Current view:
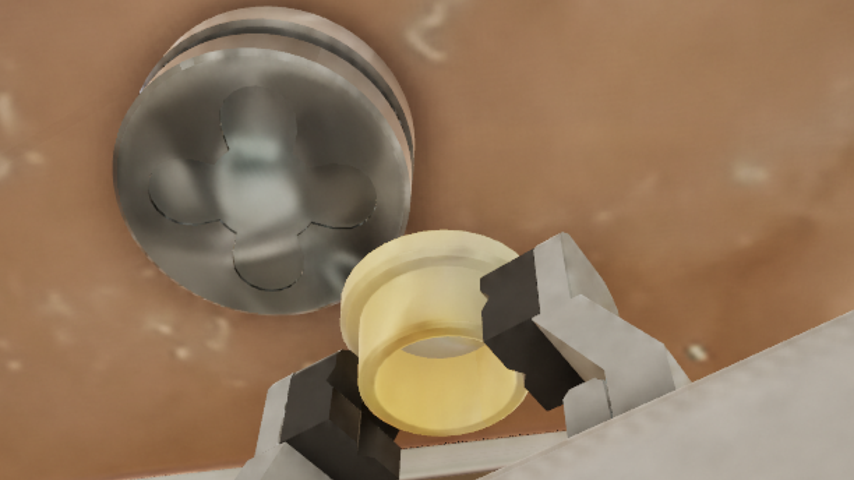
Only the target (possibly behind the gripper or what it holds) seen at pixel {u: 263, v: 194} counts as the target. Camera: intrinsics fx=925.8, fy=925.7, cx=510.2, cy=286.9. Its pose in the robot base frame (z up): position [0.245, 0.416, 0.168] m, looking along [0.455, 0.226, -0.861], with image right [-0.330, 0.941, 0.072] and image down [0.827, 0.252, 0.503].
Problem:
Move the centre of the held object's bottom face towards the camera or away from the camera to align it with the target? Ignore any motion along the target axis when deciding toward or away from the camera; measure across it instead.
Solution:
Towards

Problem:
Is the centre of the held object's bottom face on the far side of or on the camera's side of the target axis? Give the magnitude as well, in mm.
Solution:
Far side, 9.7 mm

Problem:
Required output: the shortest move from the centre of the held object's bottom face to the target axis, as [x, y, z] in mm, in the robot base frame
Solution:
[-5.9, -33.3, 0.0]

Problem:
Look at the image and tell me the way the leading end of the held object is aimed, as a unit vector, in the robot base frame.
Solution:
[-0.21, -0.10, -0.97]

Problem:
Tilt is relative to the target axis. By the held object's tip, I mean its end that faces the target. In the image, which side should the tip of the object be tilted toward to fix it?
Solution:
Right

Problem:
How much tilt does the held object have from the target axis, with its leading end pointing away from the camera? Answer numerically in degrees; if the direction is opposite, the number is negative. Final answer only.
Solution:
-12.5

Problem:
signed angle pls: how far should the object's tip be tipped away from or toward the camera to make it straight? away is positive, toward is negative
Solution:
+12.5°

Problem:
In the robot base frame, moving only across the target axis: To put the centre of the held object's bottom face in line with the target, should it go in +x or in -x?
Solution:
-x

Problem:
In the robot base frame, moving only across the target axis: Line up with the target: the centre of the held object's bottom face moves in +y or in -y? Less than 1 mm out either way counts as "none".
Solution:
-y
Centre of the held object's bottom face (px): (441, 305)
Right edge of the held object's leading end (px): (536, 315)
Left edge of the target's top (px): (109, 168)
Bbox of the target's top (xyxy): [109, 50, 409, 318]
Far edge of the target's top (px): (250, 317)
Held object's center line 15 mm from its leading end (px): (445, 372)
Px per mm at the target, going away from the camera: 5.3
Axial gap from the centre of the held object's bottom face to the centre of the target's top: 11.1 mm
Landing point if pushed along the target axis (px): (440, 274)
